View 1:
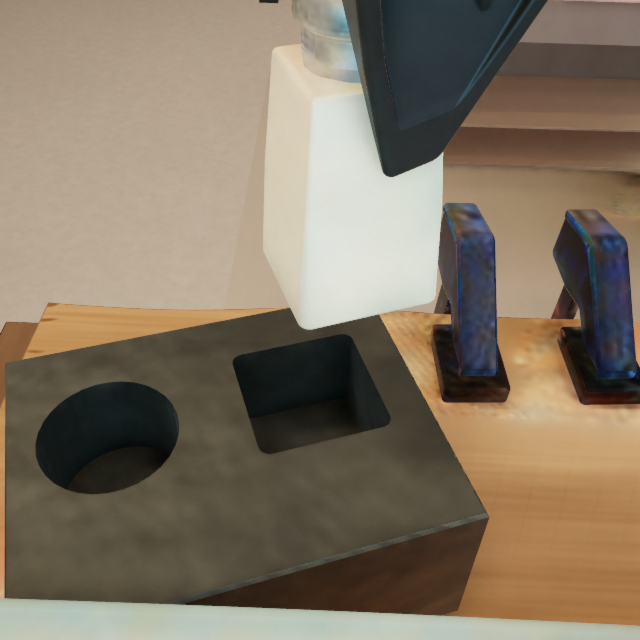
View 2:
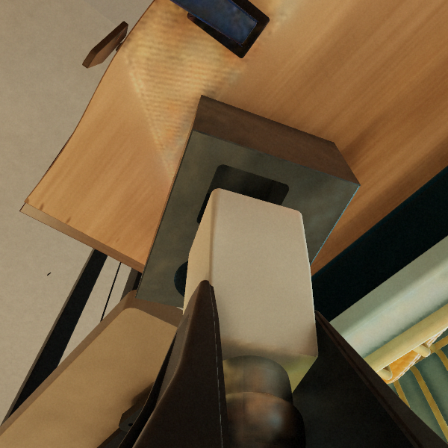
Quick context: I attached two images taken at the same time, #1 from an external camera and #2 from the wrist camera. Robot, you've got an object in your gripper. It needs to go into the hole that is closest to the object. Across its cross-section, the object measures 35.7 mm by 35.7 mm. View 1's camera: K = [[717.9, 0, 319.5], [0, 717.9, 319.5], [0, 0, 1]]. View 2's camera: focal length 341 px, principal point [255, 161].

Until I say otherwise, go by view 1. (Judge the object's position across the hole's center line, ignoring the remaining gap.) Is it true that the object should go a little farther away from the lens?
No
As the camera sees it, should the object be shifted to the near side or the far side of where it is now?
the near side
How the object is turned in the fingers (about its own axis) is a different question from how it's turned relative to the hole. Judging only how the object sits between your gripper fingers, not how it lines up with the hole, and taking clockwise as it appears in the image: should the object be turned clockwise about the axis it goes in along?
Yes
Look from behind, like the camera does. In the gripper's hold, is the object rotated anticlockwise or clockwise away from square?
It's rotated anticlockwise by 2 degrees.
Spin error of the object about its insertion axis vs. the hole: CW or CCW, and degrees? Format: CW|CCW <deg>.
CCW 2
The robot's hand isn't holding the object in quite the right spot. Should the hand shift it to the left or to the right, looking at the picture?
It should shift it to the left.
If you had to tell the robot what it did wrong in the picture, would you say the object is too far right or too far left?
I'd say it's too far right.
